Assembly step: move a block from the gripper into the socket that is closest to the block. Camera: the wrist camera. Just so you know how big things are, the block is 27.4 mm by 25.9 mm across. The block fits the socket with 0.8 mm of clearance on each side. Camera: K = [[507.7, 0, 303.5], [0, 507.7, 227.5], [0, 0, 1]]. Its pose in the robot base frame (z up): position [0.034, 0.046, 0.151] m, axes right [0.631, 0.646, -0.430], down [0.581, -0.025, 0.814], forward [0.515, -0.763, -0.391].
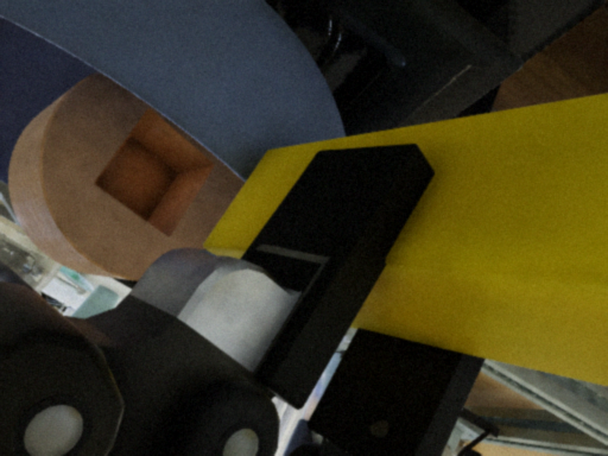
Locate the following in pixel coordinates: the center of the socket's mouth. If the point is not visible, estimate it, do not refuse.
[159, 173]
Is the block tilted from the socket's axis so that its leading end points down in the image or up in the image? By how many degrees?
up, 2°
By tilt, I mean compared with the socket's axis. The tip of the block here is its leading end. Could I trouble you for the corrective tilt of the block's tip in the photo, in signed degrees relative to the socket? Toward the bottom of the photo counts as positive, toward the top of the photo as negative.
+2°
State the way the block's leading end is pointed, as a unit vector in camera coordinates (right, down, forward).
[-0.65, -0.02, 0.76]
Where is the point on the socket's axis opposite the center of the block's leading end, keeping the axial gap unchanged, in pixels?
[260, 148]
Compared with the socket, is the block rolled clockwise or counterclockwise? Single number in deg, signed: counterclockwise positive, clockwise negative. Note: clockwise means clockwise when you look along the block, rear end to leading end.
-3
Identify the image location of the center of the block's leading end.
[273, 231]
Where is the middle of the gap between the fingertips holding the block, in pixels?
[416, 222]
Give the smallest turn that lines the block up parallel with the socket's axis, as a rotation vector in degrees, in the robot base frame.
[-2, 0, 2]
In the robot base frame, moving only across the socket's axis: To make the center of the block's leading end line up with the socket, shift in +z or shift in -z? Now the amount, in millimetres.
-z, 13.4 mm
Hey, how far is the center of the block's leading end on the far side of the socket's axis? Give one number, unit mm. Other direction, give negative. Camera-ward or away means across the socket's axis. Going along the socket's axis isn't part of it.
0.3
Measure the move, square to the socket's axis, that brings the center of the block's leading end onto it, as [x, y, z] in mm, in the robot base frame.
[-13.6, 0.0, -13.4]
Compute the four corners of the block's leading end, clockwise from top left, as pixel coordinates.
[267, 148], [331, 219], [278, 312], [200, 245]
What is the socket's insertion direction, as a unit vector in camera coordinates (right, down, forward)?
[-0.65, 0.03, 0.76]
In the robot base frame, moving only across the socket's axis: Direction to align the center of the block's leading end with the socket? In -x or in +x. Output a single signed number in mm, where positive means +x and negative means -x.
-13.6
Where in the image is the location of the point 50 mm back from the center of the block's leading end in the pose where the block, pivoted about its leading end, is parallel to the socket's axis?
[467, 224]
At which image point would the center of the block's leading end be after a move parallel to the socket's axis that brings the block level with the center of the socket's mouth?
[170, 234]
